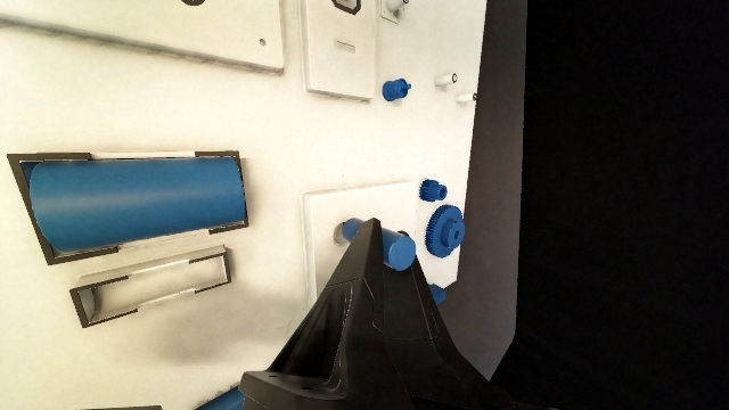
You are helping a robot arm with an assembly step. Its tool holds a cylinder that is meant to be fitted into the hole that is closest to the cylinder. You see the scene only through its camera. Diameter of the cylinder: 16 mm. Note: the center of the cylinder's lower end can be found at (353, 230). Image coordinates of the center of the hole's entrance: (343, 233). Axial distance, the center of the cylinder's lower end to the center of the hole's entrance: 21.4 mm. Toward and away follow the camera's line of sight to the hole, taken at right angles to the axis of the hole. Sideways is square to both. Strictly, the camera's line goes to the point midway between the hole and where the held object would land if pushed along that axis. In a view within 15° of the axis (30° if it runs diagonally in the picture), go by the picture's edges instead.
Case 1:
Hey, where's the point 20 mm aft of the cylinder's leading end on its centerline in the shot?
(369, 237)
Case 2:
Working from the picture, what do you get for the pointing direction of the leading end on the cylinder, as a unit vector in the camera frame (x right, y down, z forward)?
[-0.50, -0.12, 0.85]
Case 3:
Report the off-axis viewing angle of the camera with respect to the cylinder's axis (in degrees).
31
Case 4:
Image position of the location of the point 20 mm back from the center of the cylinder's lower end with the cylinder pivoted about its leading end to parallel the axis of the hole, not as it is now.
(373, 239)
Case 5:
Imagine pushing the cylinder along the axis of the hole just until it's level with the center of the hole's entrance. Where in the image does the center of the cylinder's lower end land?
(335, 221)
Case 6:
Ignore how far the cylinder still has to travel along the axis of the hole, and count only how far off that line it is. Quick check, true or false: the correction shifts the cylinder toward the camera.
False
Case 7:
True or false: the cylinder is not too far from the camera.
True
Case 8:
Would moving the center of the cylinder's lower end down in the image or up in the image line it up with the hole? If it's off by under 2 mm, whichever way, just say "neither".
Down
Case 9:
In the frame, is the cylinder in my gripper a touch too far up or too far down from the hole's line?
up
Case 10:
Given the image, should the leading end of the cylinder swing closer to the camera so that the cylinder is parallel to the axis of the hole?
Yes
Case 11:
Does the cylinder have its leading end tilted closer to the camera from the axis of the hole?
No
